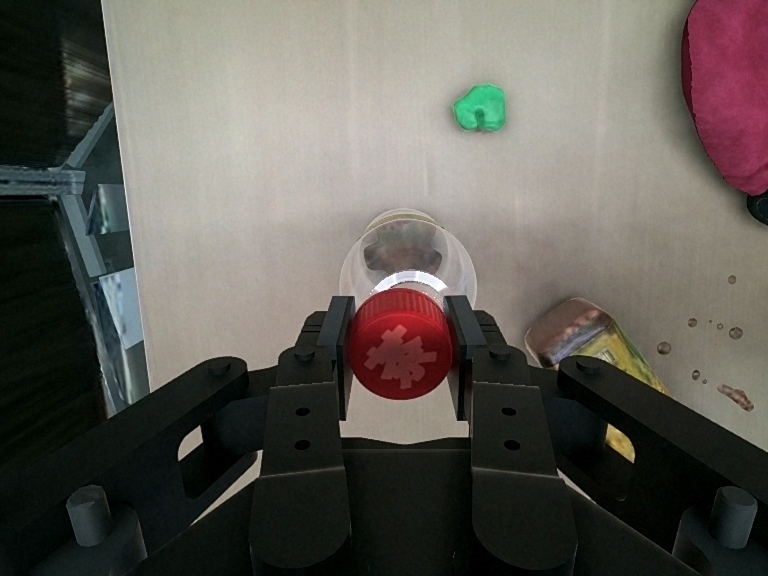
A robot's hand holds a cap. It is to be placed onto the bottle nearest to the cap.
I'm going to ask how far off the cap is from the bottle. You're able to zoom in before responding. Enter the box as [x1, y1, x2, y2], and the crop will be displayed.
[310, 250, 500, 440]
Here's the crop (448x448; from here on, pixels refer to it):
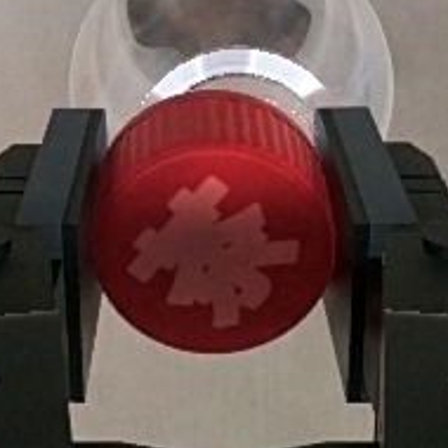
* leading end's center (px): (211, 194)
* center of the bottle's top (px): (241, 185)
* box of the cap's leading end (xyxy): [97, 88, 324, 292]
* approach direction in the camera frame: [0.03, -0.19, 0.98]
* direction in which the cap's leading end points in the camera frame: [0.01, -0.37, 0.93]
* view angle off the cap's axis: 27°
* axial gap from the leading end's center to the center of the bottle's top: 4.6 mm
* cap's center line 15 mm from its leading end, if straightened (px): (211, 230)
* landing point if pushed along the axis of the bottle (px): (211, 184)
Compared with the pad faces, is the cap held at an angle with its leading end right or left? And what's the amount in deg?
0°
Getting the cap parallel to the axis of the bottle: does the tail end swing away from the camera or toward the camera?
toward
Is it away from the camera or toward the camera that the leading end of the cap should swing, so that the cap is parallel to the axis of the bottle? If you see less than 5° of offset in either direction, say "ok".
away
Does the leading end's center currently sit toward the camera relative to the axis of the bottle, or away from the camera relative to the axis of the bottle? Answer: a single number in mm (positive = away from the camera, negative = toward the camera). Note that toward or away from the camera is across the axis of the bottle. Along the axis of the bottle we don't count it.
-0.3
